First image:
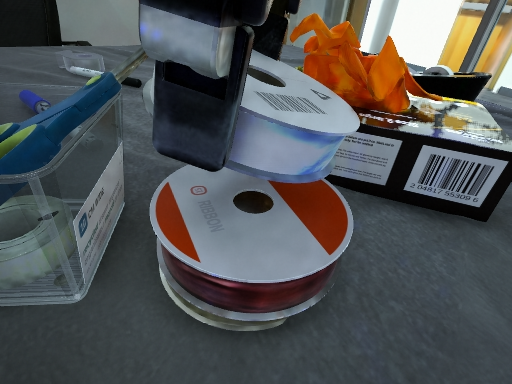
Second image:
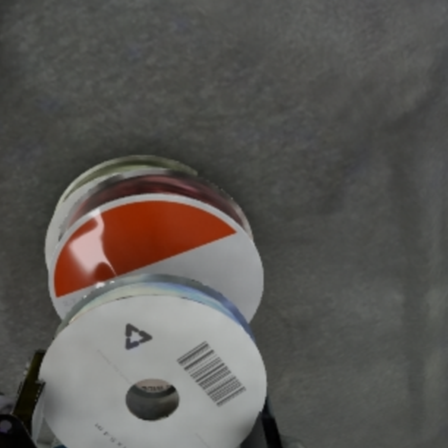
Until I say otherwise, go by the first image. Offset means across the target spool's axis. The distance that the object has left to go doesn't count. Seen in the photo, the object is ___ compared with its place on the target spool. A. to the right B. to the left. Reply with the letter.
B

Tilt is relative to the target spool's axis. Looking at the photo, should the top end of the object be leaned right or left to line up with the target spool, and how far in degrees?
Left, 16°
